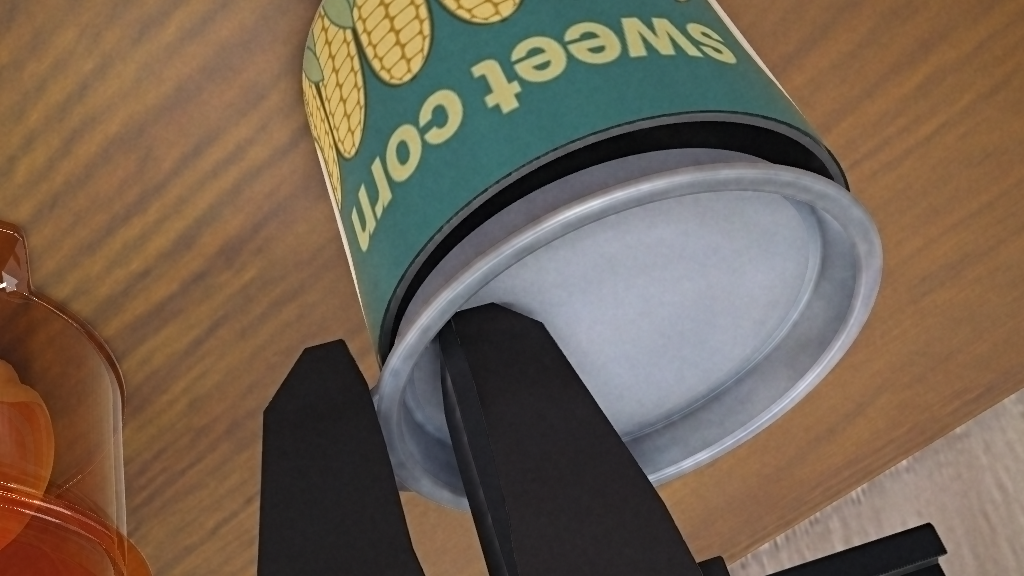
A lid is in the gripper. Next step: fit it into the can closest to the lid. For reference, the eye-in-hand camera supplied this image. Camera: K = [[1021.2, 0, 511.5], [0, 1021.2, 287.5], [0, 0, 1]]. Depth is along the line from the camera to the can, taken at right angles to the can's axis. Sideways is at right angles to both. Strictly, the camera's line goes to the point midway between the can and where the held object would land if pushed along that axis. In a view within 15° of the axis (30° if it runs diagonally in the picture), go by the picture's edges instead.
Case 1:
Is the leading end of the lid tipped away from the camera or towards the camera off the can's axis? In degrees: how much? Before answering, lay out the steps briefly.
If it were straight, the lid would be seen about 56° from end-on
It's seen about 56° from end-on
Its tail end leans 56 - 56 = 0°
Answer: 0°

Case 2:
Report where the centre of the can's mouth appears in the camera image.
(621, 306)

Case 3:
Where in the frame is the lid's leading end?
(612, 321)

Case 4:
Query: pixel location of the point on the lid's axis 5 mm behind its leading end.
(626, 350)

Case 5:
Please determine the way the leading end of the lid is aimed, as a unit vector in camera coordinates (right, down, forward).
[-0.30, -0.73, 0.61]

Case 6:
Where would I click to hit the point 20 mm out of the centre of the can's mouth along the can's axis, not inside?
(683, 429)

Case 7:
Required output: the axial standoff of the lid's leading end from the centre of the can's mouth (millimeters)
1.2 mm

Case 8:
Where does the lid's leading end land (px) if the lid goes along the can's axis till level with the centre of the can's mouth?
(608, 314)
